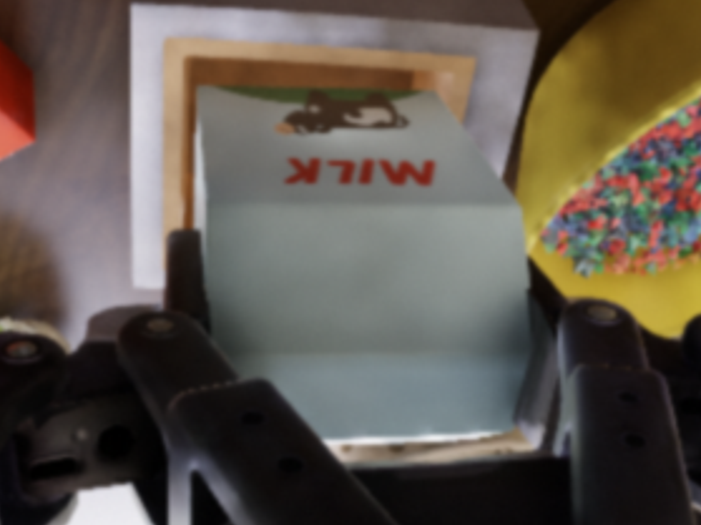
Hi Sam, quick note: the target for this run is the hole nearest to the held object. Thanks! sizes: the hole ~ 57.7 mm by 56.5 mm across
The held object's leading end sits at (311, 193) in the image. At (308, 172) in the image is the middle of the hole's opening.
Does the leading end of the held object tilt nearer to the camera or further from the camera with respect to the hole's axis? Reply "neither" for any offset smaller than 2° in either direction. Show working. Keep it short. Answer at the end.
Leading end at (311, 193)
50 mm back along its center line: (348, 325)
If it were straight, that would be at (325, 365)
The difference has a component of 33.9 px nearer to the camera
At about 3.81 px/mm, that's 33.9 / 3.81 = 8.9 mm
Its back end leans asin(8.9 / 50) = 10° that way, so its leading end points further from the camera
So: Further
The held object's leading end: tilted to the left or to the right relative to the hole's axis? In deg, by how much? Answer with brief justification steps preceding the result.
Leading end at (311, 193)
50 mm back along its center line: (348, 325)
If it were straight, that would be at (325, 365)
The difference has a component of 26.1 px to the right
At about 5.68 px/mm, that's 26.1 / 5.68 = 4.6 mm
Its back end leans asin(4.6 / 50) = 5° that way, so its leading end points to the left
So: Left, 5°
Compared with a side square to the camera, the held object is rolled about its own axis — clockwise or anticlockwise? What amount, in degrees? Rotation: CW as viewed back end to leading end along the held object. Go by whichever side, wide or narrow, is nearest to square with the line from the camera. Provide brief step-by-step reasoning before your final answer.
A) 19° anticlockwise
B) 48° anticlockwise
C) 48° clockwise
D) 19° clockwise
Across its leading end, its midline runs from (194, 192) to (423, 194)
Square to the camera, that would run from (199, 226) to (422, 160)
So it's rolled about 19° clockwise
So: D
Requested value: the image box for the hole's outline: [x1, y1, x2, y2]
[178, 55, 456, 270]
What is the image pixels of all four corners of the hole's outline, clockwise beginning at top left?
(184, 55), (456, 72), (410, 270), (178, 258)
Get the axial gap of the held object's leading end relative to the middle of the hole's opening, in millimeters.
6.7 mm
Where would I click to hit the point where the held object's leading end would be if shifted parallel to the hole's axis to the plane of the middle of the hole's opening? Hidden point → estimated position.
(309, 175)
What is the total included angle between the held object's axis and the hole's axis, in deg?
12°
